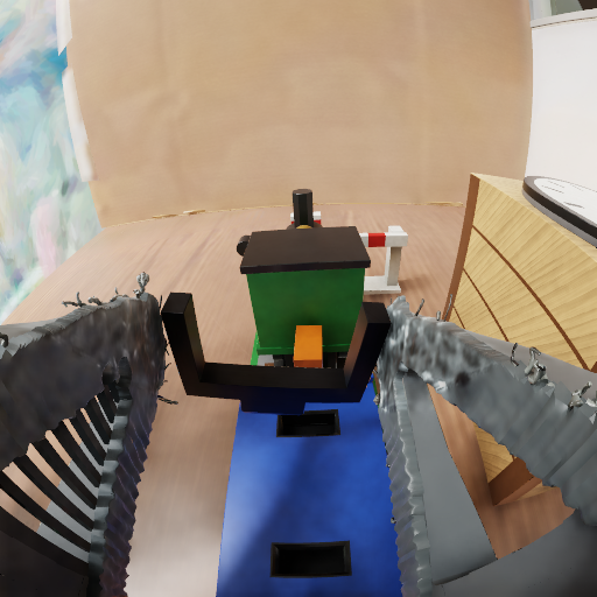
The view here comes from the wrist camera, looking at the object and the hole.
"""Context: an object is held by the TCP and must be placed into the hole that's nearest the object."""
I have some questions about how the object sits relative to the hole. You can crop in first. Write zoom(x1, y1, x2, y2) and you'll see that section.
zoom(160, 280, 400, 520)
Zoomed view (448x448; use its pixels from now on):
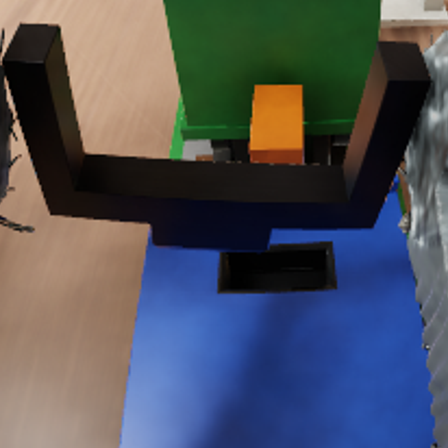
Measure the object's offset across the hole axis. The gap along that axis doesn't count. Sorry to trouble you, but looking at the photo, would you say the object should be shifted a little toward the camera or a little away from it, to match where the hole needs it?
away
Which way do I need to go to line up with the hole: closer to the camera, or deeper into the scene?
Deeper into the scene.
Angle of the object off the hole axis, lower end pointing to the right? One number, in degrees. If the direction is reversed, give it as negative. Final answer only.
-8
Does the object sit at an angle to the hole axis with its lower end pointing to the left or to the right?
left
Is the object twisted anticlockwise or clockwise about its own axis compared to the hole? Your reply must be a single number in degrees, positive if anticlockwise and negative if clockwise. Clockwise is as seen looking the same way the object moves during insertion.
1
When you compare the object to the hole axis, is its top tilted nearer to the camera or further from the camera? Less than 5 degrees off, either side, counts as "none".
none
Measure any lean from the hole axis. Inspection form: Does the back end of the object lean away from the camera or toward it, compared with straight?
The back end leans 4° toward the camera.
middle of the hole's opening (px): [276, 267]
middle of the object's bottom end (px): [211, 236]
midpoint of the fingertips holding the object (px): [215, 95]
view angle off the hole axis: 31 degrees
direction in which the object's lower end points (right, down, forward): [-0.08, 0.79, 0.61]
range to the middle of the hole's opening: 11.8 cm
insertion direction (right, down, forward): [0.06, 0.81, 0.58]
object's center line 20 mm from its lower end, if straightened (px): [194, 163]
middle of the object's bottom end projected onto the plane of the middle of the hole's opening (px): [222, 283]
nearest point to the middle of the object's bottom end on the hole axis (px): [272, 219]
